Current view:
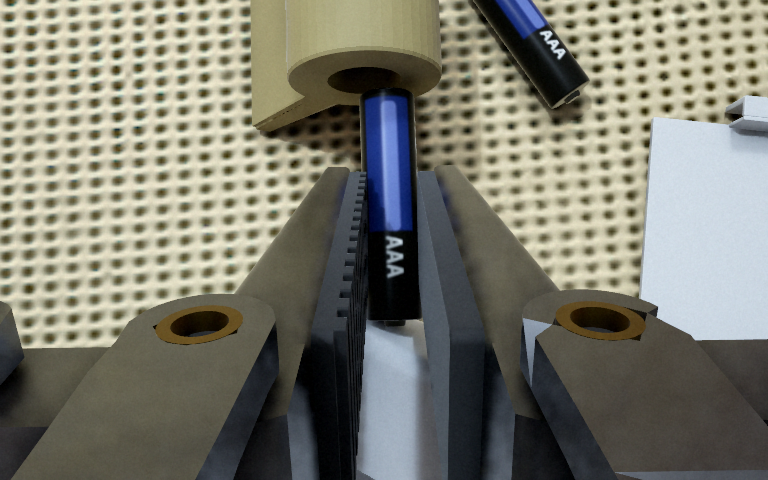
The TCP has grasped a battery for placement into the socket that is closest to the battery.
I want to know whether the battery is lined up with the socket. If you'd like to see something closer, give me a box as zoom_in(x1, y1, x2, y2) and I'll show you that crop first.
zoom_in(260, 0, 550, 290)
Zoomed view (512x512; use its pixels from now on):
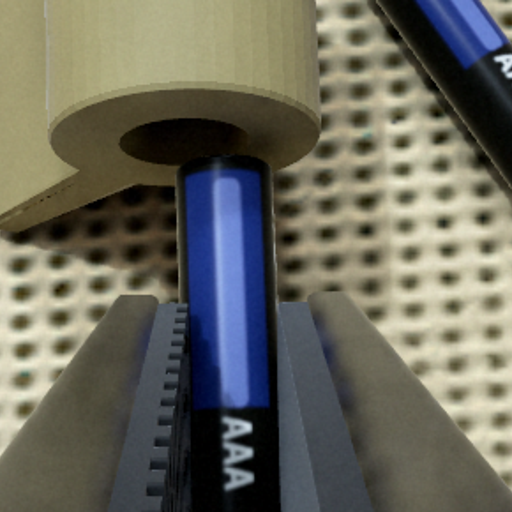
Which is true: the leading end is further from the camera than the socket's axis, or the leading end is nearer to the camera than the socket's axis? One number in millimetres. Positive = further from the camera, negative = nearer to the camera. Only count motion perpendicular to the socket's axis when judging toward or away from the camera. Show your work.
Leading end at [223, 167], socket at [185, 143]
Gap along the axis ≈ 2.1 mm
Pushed straight in, it lands at [222, 148]
Its miss has a component of 6.2 px further from the camera
Scale that way ≈ 3.28 px/mm
Offset = 6.2 / 3.28 = 1.9 mm
=> +1.9
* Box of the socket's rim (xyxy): [118, 118, 251, 165]
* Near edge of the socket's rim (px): [183, 118]
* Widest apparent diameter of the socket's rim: 132 px
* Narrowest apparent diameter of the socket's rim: 48 px
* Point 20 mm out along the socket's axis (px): [191, 326]
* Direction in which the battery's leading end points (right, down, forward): [-0.04, -0.99, 0.12]
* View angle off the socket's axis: 70 degrees
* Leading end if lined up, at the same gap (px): [185, 162]
